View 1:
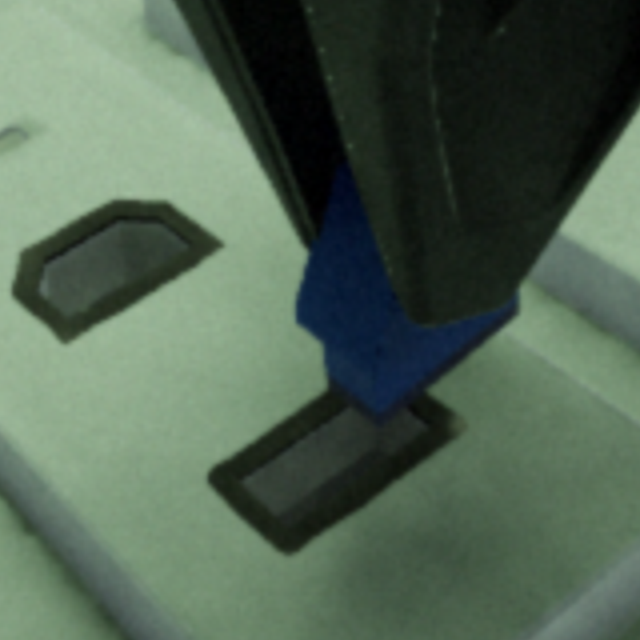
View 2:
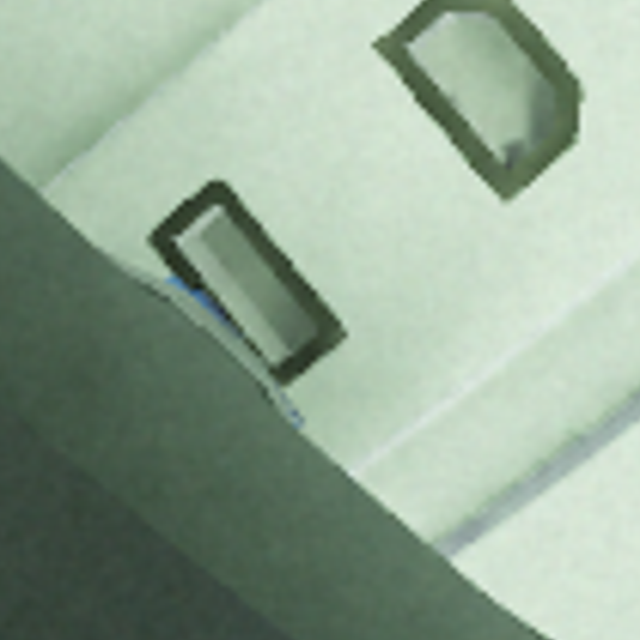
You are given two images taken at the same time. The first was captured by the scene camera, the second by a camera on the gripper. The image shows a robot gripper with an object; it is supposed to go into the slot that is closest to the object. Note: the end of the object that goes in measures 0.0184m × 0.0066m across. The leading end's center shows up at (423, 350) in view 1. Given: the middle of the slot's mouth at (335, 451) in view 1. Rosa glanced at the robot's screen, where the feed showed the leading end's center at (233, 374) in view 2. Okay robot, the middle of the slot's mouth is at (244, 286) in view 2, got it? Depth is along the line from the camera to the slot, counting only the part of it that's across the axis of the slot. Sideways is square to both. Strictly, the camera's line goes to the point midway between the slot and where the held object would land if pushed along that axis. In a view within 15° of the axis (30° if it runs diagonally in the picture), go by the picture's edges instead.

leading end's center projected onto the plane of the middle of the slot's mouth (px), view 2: (261, 354)
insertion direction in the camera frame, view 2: [0.26, 0.01, 0.96]
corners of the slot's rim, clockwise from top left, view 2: (170, 240), (217, 201), (321, 332), (272, 369)
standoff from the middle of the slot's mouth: 0.013 m
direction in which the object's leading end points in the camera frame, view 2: [0.34, 0.09, 0.94]
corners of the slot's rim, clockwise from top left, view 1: (235, 478), (378, 381), (434, 425), (288, 528)
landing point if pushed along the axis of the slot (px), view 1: (417, 435)
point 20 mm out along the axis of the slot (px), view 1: (336, 313)
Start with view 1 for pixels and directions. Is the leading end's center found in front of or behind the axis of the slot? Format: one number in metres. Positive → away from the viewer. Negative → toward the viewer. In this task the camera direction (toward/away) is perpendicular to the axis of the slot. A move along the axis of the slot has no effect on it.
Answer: 0.003
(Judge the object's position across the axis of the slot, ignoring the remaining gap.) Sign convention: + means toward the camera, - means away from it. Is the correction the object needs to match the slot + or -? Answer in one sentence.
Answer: The correction is +.
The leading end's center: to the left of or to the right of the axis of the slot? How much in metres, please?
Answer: right, 0.008 m
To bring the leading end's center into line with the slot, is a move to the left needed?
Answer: yes
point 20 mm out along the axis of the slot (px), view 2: (196, 309)
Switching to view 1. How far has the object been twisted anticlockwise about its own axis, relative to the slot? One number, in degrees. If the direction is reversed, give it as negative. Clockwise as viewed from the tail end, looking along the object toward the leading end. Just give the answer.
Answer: 1
